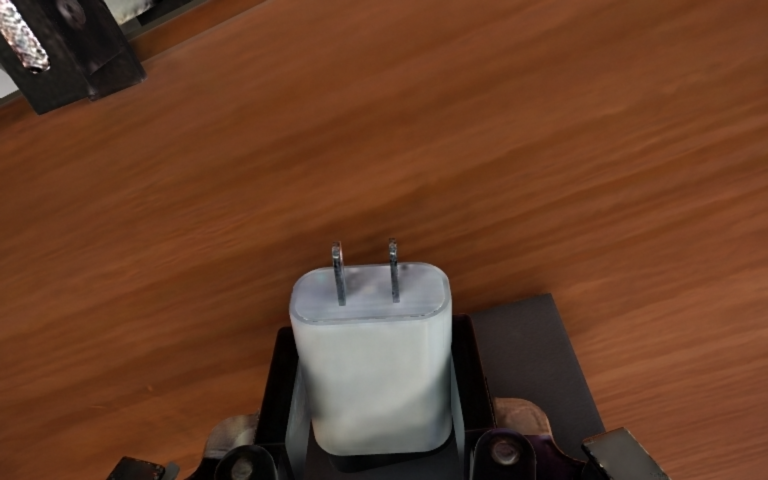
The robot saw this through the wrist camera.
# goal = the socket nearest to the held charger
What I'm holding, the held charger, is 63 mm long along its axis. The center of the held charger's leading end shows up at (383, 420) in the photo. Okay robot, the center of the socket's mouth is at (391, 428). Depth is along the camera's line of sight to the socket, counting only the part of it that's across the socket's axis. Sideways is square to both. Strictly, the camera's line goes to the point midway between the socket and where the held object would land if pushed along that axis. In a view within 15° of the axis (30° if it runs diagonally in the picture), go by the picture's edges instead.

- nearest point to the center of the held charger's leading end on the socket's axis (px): (382, 412)
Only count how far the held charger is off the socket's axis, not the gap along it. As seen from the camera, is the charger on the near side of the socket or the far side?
near
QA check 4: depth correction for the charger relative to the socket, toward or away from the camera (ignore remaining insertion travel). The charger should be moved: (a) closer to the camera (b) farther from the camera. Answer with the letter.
b
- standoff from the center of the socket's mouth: 7.7 mm
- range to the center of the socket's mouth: 18.0 cm
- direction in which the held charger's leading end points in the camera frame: [0.07, 0.83, 0.55]
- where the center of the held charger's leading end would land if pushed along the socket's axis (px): (391, 436)
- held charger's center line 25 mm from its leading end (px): (376, 357)
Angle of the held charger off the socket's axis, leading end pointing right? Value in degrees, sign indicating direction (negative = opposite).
-14
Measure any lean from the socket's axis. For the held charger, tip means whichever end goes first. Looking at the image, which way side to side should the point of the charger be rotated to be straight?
Right
